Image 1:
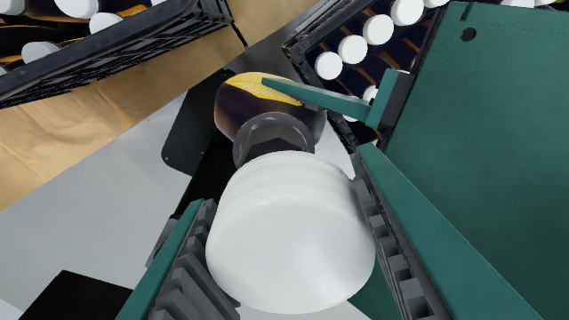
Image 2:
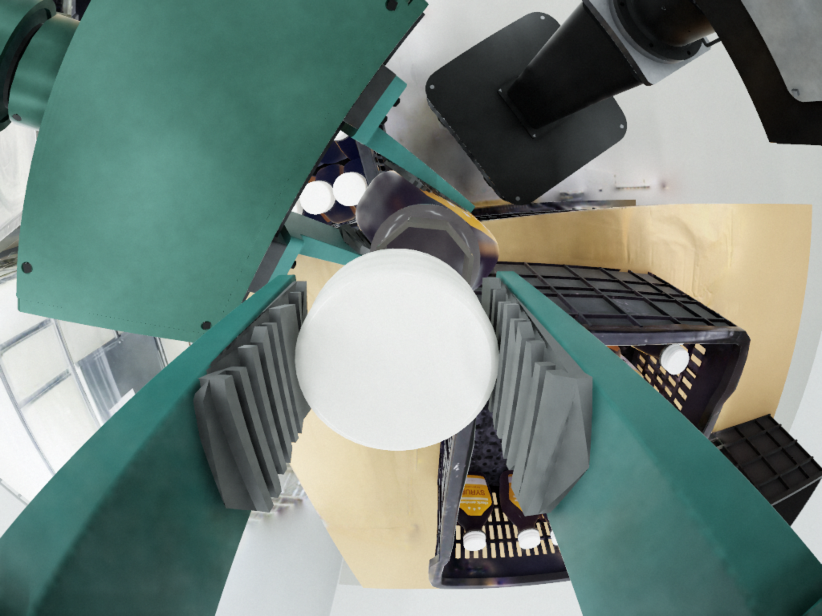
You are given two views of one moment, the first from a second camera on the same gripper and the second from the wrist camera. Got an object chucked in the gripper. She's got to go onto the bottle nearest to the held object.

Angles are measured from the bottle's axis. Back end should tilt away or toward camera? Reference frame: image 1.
toward
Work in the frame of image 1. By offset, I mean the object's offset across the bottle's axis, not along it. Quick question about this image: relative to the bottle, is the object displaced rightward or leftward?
It's displaced rightward.
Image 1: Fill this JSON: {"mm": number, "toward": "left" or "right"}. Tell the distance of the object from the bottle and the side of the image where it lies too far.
{"mm": 3.1, "toward": "right"}
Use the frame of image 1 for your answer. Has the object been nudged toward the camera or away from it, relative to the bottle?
Toward it
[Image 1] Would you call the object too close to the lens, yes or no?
Yes
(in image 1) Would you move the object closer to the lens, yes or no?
No
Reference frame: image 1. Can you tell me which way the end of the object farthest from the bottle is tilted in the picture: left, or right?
Left
